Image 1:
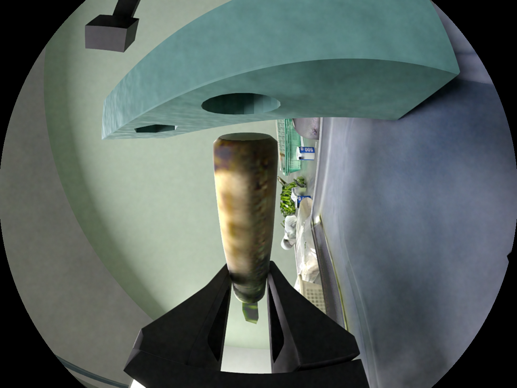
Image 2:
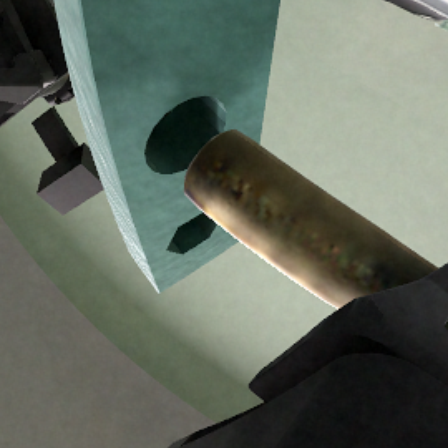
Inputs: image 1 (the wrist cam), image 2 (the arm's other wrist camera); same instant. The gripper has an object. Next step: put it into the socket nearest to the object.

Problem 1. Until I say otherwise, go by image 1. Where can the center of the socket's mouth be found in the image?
[240, 105]
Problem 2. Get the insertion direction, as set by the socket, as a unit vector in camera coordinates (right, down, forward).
[-0.02, -0.98, -0.21]
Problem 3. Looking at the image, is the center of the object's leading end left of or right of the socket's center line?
Right
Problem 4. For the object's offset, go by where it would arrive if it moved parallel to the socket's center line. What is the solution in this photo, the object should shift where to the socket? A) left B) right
A
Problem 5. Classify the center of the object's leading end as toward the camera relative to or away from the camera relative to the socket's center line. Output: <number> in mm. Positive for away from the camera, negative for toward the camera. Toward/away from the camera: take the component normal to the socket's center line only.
-2.7
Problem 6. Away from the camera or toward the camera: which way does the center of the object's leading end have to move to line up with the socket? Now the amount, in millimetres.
Away, 2.7 mm
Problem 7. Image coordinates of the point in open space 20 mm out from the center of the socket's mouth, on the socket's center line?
[241, 154]
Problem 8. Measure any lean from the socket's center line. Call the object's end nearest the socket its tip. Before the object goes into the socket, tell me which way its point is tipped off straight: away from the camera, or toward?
Toward
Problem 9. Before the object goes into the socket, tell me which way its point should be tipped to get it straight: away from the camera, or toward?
Away
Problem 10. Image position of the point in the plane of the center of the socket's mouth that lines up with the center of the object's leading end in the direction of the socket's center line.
[245, 103]
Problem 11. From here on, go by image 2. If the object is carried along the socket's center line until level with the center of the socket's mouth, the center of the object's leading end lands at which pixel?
[183, 133]
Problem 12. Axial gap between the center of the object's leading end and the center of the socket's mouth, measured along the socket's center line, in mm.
12.9 mm
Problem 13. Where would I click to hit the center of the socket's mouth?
[187, 137]
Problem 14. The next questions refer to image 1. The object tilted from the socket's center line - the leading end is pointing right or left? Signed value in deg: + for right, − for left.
0
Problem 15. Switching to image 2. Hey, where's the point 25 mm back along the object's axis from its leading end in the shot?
[274, 210]
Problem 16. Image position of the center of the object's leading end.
[207, 159]
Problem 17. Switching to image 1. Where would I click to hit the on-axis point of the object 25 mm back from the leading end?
[246, 193]
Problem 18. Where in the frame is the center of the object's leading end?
[245, 135]
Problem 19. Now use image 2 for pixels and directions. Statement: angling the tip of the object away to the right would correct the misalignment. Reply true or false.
true
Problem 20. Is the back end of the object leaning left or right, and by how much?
Right, 8°
